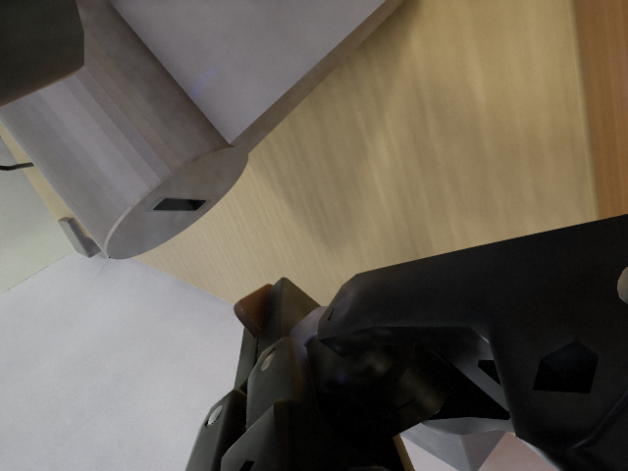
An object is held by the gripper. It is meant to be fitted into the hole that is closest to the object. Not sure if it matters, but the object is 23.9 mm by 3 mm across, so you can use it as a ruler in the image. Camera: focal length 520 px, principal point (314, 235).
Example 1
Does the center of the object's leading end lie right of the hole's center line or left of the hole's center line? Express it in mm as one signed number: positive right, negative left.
-0.5
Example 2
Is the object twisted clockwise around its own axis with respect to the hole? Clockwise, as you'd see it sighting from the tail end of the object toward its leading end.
no
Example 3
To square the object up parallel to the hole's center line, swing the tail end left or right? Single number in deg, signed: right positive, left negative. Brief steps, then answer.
Leading end at (251, 293)
10 mm back along its center line: (277, 324)
If it were straight, that would be at (277, 325)
The difference has a component of 0.5 px right
At about 4.18 px/mm, that's 0.5 / 4.18 = 0.1 mm
Its tail end leans asin(0.1 / 10) = 1° that way, so its leading end points left
Answer: -1
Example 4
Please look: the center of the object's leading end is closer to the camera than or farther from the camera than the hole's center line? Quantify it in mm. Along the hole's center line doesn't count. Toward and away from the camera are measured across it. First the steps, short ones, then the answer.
Leading end at (251, 293), hole at (181, 204)
Gap along the axis ≈ 29.7 mm
Pushed straight in, it lands at (176, 201)
Its miss has a component of 6.1 px closer to the camera
Scale that way ≈ 1.19 px/mm
Offset = 6.1 / 1.19 = 5.1 mm
Answer: closer, 5.1 mm
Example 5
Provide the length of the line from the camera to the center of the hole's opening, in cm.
13.9 cm
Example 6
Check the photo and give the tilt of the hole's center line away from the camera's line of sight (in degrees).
73°
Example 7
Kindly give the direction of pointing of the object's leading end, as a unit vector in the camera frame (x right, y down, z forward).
[-0.65, -0.75, 0.09]
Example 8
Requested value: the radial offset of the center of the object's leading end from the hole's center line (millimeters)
5.2 mm
